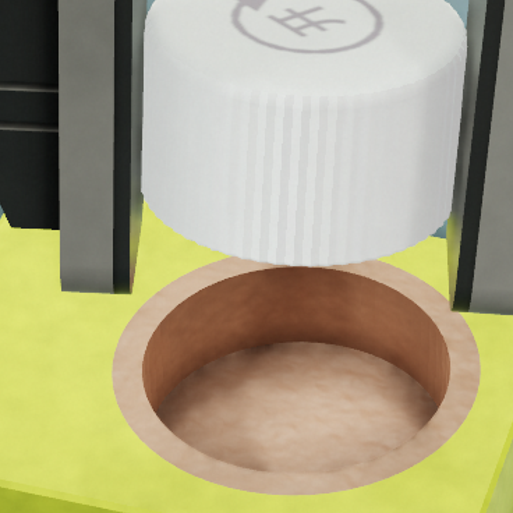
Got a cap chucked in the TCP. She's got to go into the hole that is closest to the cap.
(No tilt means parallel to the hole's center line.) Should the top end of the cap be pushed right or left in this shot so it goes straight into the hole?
Left.
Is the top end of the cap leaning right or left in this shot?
Right.
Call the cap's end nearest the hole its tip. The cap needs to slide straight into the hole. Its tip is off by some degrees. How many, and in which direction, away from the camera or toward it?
9 degrees, toward the camera.
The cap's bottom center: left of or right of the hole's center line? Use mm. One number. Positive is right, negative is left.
0.5
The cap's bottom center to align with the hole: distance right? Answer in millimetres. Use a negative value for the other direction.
-0.5
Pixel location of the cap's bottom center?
(297, 187)
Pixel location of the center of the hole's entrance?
(296, 366)
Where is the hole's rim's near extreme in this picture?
(298, 473)
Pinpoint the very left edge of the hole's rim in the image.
(141, 368)
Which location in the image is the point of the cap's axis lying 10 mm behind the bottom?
(302, 98)
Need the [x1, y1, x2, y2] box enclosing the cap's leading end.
[140, 113, 455, 268]
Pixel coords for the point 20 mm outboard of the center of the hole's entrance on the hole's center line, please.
(293, 219)
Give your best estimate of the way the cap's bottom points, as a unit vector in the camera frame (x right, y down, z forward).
[-0.05, 0.82, 0.57]
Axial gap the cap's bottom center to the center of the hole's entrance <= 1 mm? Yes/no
no
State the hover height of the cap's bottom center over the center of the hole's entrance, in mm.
24.1 mm
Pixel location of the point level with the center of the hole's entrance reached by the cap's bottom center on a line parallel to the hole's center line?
(301, 366)
